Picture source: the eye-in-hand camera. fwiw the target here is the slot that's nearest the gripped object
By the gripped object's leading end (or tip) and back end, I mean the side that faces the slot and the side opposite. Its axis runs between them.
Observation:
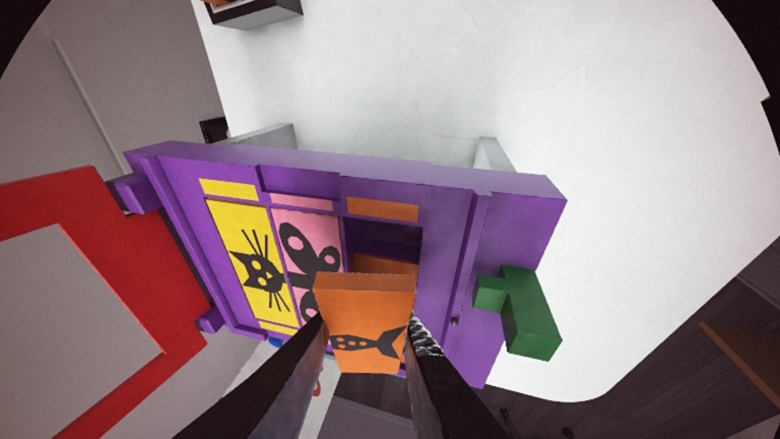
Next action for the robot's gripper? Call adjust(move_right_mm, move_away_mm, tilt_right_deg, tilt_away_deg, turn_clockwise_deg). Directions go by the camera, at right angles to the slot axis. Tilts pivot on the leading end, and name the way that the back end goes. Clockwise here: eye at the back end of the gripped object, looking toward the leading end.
adjust(1.3, -3.1, -14, -9, -3)

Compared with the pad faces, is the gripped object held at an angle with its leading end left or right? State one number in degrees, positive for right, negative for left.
-0.7

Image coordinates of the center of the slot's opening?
(381, 297)

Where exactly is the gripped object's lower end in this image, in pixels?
(368, 328)

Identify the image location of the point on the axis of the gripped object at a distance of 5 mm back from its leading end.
(367, 339)

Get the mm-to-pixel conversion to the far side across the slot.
1.3

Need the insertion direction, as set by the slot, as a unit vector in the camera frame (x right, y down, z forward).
[0.22, -0.51, 0.83]

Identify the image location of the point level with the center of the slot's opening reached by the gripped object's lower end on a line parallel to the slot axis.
(378, 300)

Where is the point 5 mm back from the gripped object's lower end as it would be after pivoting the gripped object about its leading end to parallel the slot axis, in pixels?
(365, 337)

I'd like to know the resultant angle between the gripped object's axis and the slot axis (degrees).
17.0°

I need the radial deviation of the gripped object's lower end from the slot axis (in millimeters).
3 mm
